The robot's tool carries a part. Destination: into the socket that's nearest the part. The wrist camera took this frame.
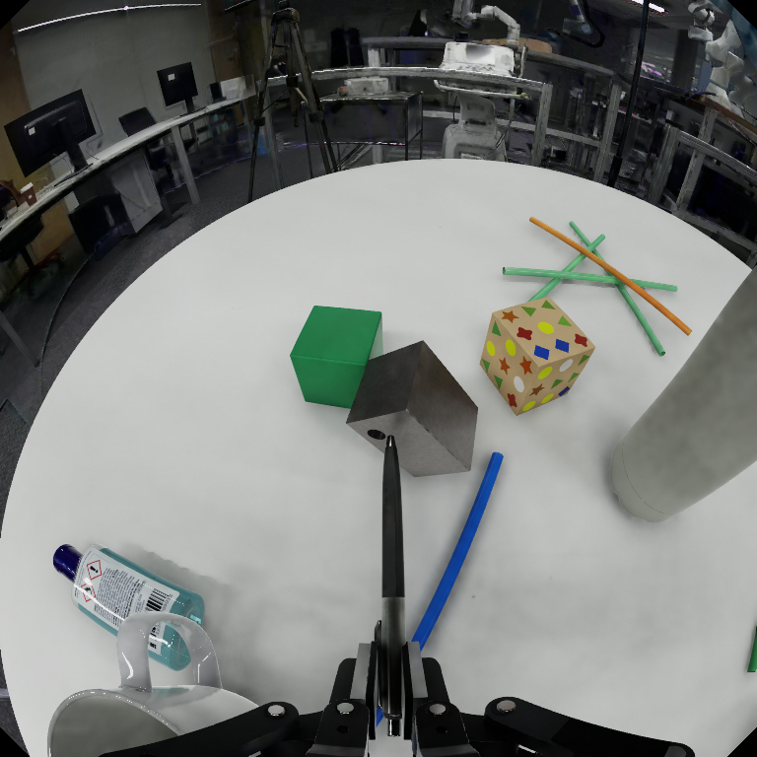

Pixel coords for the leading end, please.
(390, 436)
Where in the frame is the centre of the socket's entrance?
(376, 434)
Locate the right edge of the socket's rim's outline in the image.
(385, 437)
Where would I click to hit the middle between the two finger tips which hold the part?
(390, 660)
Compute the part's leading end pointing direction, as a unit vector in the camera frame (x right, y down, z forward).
[0.00, -0.75, 0.66]
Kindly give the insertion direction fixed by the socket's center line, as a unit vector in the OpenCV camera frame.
[0.25, -0.76, 0.60]
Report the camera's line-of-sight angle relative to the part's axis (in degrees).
57.8
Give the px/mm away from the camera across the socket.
0.9
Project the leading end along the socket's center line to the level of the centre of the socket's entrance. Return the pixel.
(392, 430)
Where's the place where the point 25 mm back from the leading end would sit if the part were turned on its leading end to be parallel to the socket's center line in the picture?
(377, 482)
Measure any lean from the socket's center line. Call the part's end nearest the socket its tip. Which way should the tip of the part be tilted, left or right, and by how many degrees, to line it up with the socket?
Right, 13.8 degrees
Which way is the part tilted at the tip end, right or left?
Left
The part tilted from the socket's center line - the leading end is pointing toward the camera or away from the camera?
away
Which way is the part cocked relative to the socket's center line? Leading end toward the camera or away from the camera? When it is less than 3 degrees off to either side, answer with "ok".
away
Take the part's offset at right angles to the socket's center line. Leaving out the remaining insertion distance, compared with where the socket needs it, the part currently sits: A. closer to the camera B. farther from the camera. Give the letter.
A
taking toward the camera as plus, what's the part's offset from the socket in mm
+9 mm
